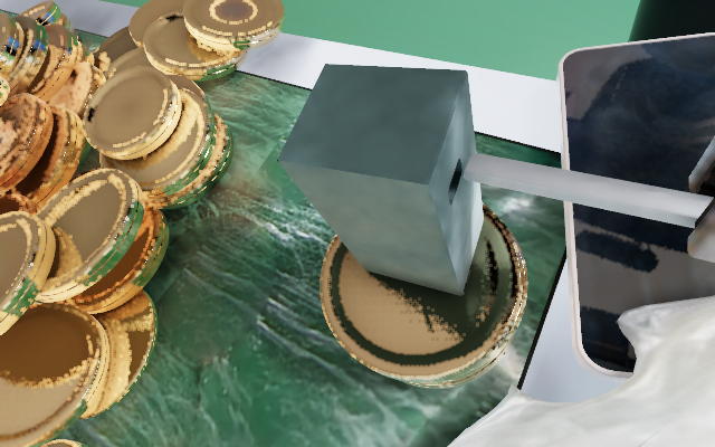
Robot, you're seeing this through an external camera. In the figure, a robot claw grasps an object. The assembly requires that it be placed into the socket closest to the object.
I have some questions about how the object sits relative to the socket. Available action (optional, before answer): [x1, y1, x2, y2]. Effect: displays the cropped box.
[430, 50, 640, 260]
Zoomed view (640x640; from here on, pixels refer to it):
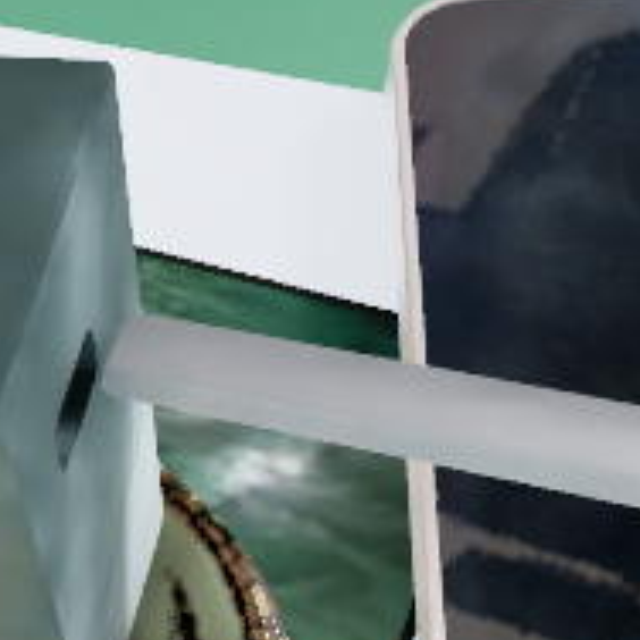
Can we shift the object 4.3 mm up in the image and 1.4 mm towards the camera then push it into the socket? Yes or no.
No. That move goes the wrong way. Swing the object's tail end 3° up in the image and 3° towards the camera, pivoting on its leading end. Twist it 12° counterclockwise, as seen from its tail end. Shift the object 4.3 mm down in the image and 1.4 mm towards the camera. Then slide it straight in.
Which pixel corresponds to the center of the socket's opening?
[76, 400]
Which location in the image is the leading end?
[112, 351]
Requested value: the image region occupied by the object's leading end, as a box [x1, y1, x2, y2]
[98, 309, 125, 393]
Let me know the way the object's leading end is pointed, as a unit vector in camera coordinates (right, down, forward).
[-0.90, -0.25, 0.37]
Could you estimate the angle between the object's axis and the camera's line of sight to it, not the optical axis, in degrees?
81
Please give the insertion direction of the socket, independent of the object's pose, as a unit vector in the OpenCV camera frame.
[-0.89, -0.19, 0.42]
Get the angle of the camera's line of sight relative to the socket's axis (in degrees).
77
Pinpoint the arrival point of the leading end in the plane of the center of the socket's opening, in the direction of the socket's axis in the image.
[90, 348]
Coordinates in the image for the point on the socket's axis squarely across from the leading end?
[98, 404]
